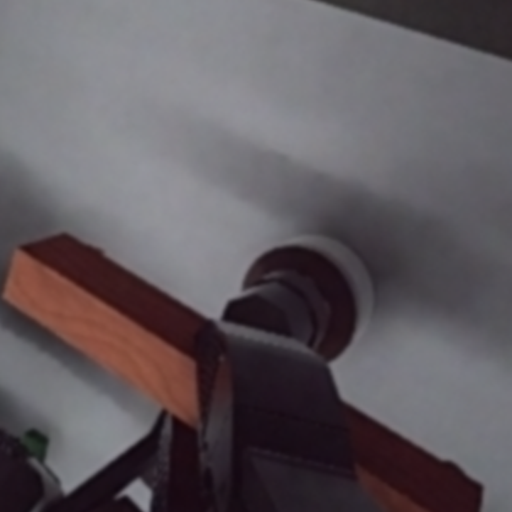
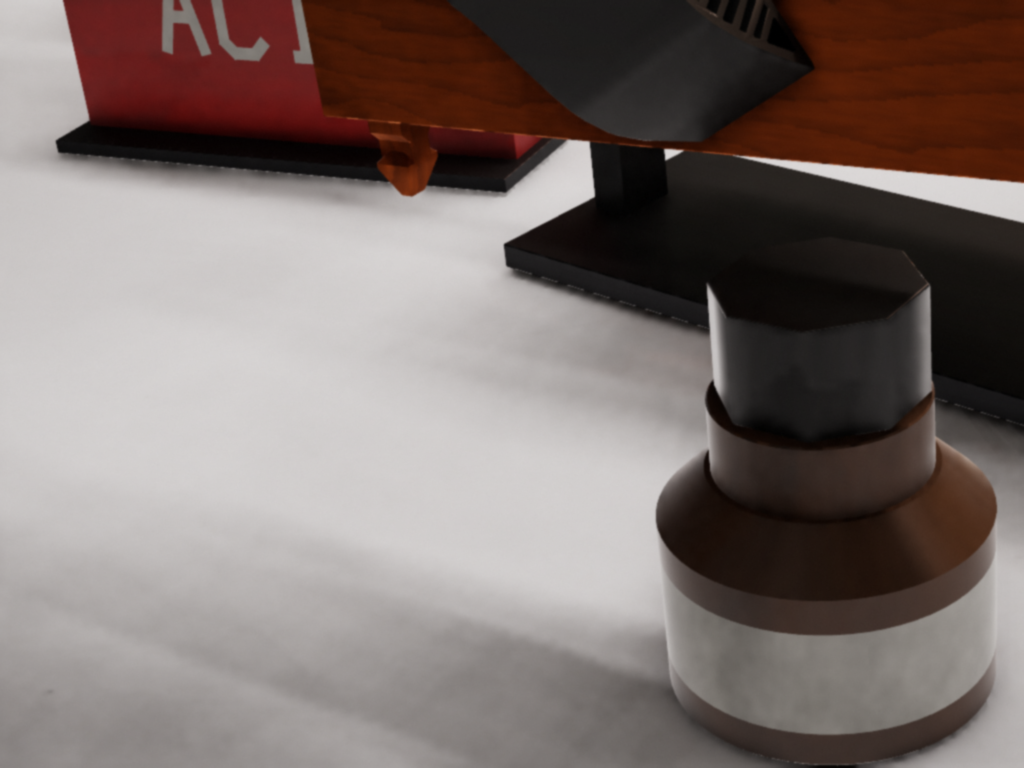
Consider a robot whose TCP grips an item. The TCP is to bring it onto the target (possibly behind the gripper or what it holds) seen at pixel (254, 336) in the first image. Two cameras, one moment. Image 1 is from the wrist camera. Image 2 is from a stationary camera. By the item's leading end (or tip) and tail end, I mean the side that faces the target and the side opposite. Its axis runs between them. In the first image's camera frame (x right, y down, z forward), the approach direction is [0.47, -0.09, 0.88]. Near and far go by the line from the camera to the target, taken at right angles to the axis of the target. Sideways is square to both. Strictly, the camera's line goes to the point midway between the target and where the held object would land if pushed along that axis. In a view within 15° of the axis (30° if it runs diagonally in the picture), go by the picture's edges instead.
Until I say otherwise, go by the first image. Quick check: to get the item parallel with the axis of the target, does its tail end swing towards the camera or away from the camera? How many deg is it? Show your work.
If it were straight, the item would be seen about 33° from end-on
It's seen about 33° from end-on
Its tail end leans 33 - 33 = 0°
Final answer: 0°

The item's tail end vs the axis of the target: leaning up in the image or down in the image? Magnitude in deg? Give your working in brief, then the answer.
Leading end at (257, 348)
10 mm back along its center line: (245, 359)
If it were straight, that would be at (244, 358)
The difference has a component of 1.7 px down in the image
At about 3.05 px/mm, that's 1.7 / 3.05 = 0.6 mm
Its tail end leans asin(0.6 / 10) = 3° that way, so its leading end points up in the image
Final answer: 3° down

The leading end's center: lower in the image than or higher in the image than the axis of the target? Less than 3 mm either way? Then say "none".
Lower

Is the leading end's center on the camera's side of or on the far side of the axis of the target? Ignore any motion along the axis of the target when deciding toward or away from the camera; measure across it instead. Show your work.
The first image: leading end at (257, 348), target at (254, 336)
The second image: leading end at (786, 239), target at (815, 281)
Let g be the gap along the axis, d the offset away from the first image's camera, and s the offset downward in the first image
s ≈ 3.9 mm
In the first image it looks 1.4 mm out along the axis: 0.54 g + 0.84 d - 0.01 s = 1.4
In the second image it looks 6.4 mm out along the axis: 0.9 g + 0.23 d + 0.36 s = 6.4
Solving: g = 6.1 mm, d = -2.2 mm
Final answer: Camera's side
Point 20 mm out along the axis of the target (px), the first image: (227, 355)
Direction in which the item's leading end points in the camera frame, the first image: [0.43, -0.13, 0.89]
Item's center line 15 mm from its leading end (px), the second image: (776, 141)
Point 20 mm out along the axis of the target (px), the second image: (810, 153)
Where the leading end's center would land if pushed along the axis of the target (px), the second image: (788, 277)
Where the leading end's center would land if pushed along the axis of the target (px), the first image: (264, 342)

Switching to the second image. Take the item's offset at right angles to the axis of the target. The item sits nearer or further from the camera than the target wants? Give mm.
Further, 2.1 mm.
